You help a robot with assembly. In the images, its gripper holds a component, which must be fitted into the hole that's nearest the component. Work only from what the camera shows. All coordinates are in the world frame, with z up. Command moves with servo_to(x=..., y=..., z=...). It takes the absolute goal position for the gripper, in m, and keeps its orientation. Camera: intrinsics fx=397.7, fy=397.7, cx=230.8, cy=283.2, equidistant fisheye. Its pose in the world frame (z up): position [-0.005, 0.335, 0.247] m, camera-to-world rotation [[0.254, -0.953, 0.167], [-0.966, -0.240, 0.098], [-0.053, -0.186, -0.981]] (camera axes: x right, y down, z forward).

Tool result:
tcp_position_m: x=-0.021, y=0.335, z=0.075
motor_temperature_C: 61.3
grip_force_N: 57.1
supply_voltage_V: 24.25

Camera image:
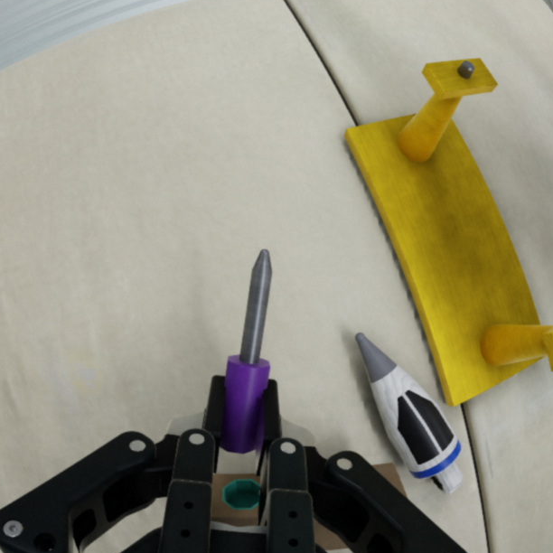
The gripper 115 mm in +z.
servo_to(x=-0.021, y=0.335, z=0.190)

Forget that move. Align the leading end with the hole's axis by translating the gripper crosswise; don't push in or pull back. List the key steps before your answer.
Now at x=-0.021, y=0.335, z=0.075
Move by x=0.002, y=-0.001, z=-0.002
x: -0.021 + 0.002 = -0.019
y: 0.335 - 0.001 = 0.334
z: 0.075 - 0.002 = 0.073
So: servo_to(x=-0.019, y=0.334, z=0.073)
